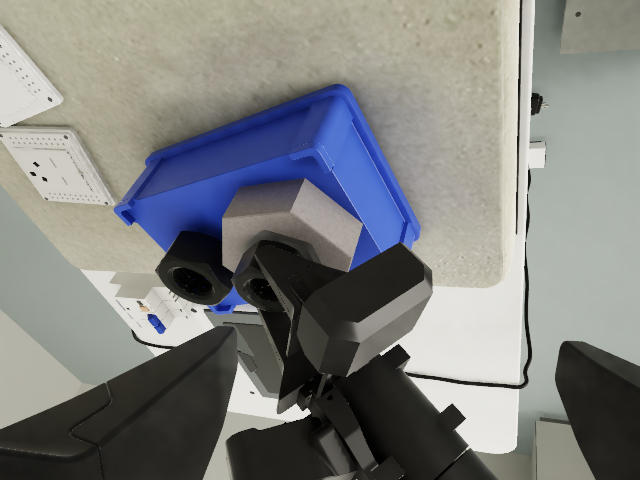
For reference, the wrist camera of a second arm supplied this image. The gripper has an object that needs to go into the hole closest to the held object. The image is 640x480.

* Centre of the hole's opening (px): (283, 262)
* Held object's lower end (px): (278, 261)
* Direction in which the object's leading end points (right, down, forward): [0.24, -0.72, 0.65]
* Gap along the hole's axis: 0.8 mm
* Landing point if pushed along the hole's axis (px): (278, 260)
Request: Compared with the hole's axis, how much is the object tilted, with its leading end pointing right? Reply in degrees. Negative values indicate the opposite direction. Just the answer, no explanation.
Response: -1
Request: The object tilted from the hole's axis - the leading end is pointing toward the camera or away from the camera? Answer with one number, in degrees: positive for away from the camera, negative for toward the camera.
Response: 0
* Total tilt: 1°
